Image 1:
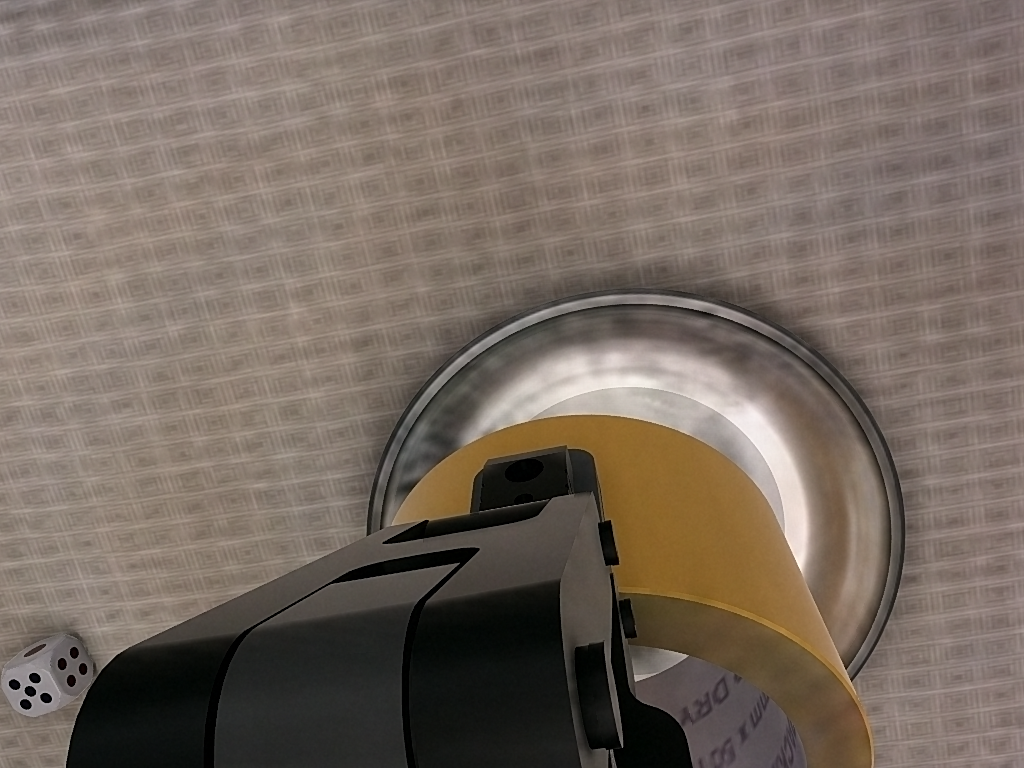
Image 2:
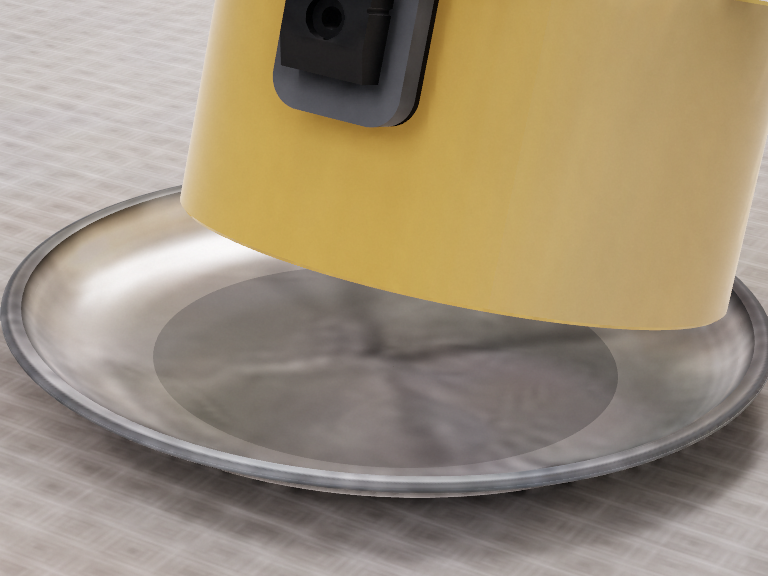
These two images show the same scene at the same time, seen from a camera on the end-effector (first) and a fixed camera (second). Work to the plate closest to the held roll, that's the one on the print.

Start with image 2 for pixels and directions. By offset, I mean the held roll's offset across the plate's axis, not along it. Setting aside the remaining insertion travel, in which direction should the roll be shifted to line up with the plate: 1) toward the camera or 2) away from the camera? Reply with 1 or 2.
2

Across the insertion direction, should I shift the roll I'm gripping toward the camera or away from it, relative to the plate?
I should shift it away from the camera.

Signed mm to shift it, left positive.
10.8 mm

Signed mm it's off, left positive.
-10.8 mm

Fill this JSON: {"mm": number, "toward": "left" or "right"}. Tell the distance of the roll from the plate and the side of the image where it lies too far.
{"mm": 10.8, "toward": "right"}

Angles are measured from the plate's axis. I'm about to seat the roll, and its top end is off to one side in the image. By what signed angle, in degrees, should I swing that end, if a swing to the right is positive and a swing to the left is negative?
-8°

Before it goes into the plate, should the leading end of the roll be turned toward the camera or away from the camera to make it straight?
away

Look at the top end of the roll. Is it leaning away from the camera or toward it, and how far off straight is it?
Away from the camera, 12 degrees

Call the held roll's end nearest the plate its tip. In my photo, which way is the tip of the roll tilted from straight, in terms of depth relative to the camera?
Toward the camera
